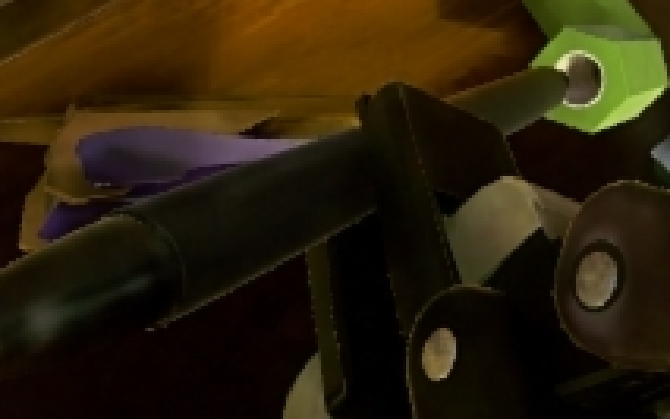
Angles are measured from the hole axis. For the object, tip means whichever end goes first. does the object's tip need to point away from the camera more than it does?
no

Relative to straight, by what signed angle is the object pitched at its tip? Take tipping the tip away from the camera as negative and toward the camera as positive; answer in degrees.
-3.5°

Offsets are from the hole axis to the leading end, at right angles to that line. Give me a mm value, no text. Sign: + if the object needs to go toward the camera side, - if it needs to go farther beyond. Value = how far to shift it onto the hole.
2

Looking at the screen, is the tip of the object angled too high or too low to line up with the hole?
Too high

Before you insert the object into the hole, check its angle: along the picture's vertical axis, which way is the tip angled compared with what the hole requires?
Up
